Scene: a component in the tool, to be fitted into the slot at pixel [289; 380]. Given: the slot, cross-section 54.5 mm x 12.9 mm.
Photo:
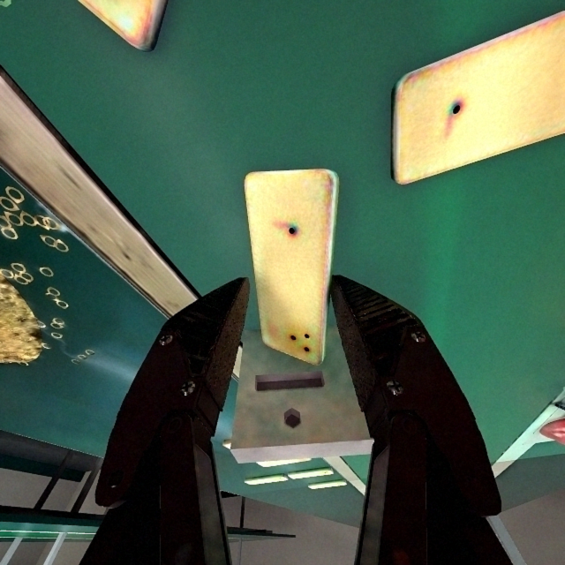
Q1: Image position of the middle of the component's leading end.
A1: (292, 352)
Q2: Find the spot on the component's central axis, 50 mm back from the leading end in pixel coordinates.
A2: (290, 296)
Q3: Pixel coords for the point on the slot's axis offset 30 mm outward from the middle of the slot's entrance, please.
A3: (288, 359)
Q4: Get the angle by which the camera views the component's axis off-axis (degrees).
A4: 43°
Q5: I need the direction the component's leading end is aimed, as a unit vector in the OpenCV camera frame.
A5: [0.04, 0.88, 0.48]
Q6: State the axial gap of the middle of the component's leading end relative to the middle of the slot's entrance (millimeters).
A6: 23.6 mm
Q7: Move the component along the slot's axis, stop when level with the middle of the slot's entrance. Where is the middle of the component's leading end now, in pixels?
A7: (292, 368)
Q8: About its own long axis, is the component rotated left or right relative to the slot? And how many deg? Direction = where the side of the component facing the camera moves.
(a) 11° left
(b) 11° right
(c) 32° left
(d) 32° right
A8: c
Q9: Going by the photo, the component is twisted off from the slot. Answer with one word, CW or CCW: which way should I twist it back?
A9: CCW
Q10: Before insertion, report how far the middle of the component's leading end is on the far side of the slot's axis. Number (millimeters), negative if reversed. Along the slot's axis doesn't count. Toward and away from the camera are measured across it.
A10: 10.0
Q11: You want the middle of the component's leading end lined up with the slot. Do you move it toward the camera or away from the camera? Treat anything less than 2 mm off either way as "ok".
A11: toward
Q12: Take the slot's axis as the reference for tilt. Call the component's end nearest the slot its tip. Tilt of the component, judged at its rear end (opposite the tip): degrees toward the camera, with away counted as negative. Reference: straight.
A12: -9°
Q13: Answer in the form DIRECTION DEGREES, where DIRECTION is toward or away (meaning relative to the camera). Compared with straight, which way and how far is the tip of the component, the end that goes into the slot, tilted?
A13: toward 9
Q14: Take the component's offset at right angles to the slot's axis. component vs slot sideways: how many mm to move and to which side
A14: 2.4 mm, left
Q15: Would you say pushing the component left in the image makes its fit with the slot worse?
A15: No
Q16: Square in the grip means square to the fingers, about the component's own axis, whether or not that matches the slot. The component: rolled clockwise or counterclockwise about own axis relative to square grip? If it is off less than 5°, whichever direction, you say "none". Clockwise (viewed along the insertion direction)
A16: clockwise
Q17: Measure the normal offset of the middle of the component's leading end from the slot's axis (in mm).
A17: 10.3 mm
